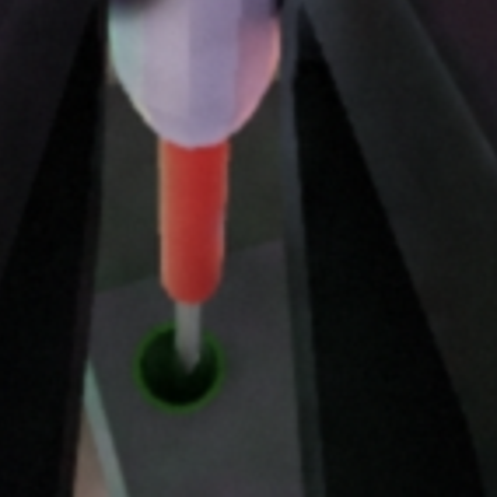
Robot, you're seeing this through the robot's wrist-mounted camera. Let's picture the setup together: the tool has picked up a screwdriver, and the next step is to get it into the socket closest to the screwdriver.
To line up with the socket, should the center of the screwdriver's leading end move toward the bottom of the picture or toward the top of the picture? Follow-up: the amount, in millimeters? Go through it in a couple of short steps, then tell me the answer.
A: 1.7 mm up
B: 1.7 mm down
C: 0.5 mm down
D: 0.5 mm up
Leading end at (188, 368), socket at (179, 366)
Gap along the axis ≈ 6.1 mm
Pushed straight in, it lands at (187, 384)
Its miss has a component of 17.9 px toward the bottom of the picture
Scale that way ≈ 10.7 px/mm
Offset = 17.9 / 10.7 = 1.7 mm
=> A
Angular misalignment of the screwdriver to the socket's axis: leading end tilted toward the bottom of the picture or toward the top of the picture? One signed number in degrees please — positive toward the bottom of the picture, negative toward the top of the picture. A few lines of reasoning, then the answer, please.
Leading end at (188, 368)
50 mm back along its center line: (194, 125)
If it were straight, that would be at (207, 181)
The difference has a component of 56.3 px toward the top of the picture
At about 14.08 px/mm, that's 56.3 / 14.08 = 4.0 mm
Its tail end leans asin(4.0 / 50) = 5° that way, so its leading end points toward the bottom of the picture
=> 5
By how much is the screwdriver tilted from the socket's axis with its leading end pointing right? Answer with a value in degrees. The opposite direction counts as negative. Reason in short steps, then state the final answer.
Leading end at (188, 368)
50 mm back along its center line: (194, 125)
If it were straight, that would be at (207, 181)
The difference has a component of 14.0 px left
At about 14.93 px/mm, that's 14.0 / 14.93 = 0.9 mm
Its tail end leans asin(0.9 / 50) = 1° that way, so its leading end points right
=> 1
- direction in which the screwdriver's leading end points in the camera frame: [-0.05, 0.52, 0.85]
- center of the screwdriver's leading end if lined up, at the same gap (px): (180, 349)
